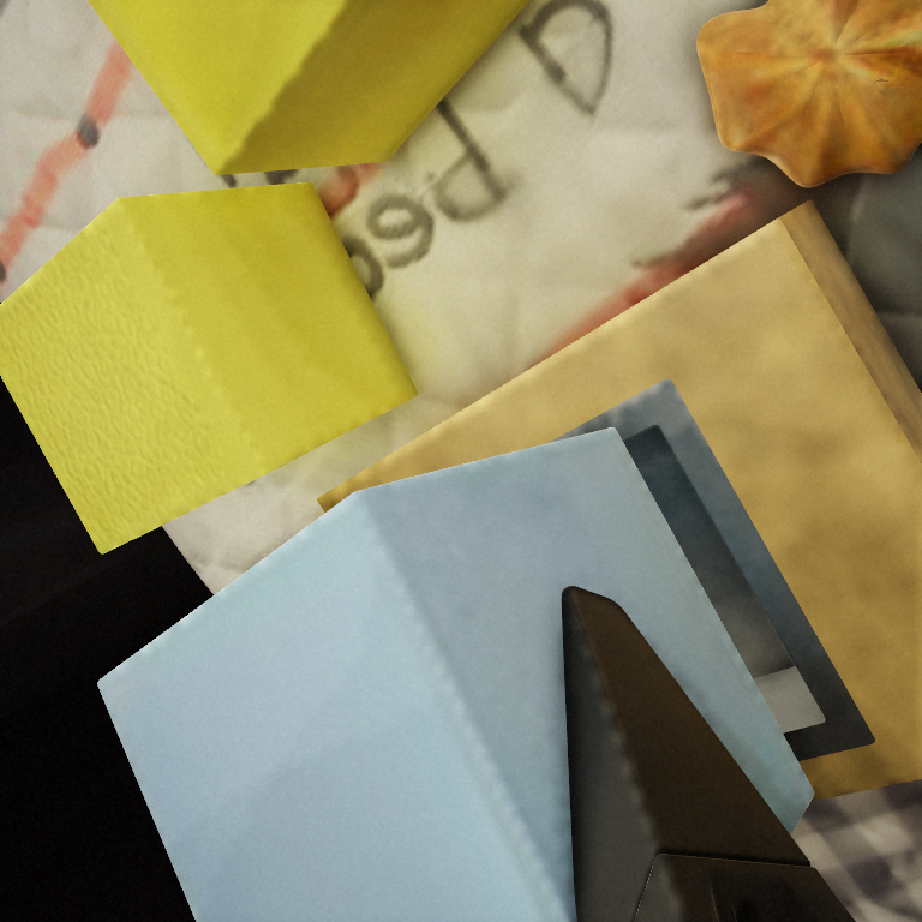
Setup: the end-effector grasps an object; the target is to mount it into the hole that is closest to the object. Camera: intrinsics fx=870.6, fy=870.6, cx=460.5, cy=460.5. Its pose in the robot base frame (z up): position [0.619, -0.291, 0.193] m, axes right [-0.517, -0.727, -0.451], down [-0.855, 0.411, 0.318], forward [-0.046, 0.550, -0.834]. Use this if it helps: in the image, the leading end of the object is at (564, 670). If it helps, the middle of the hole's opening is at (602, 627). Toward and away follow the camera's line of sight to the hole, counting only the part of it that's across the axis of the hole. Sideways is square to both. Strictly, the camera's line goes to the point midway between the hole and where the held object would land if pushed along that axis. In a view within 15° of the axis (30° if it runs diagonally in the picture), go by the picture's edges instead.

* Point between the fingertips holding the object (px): (430, 677)
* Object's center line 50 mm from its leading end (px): (367, 801)
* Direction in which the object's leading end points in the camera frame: [0.58, -0.13, 0.80]
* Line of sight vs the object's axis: 36°

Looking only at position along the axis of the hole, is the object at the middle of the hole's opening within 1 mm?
No
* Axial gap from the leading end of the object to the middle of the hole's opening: 24 mm
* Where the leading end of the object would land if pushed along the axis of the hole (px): (609, 604)
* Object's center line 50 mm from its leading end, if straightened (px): (419, 883)

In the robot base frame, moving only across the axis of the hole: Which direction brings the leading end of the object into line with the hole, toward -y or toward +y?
+y

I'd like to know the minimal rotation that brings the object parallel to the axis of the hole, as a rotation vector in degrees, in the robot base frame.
[2, -13, 0]

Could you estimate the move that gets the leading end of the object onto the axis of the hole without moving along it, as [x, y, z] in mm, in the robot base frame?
[-3.7, 4.0, 0.0]

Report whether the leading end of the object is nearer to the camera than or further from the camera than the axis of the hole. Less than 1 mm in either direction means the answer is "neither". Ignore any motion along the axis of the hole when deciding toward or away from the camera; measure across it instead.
Nearer

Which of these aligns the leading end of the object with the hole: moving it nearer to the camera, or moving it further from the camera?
Further

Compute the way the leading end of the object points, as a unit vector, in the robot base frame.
[-0.23, -0.03, -0.97]

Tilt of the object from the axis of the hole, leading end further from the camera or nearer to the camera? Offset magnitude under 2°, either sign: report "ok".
Further

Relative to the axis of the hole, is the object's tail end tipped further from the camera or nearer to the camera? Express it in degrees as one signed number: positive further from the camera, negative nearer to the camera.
-5

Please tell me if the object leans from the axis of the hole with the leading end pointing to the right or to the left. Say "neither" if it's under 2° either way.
Right

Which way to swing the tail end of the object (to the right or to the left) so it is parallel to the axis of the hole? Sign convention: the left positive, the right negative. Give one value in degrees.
-12

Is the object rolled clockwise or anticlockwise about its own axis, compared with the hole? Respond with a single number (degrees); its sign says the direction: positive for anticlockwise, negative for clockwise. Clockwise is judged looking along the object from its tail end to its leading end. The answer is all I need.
5
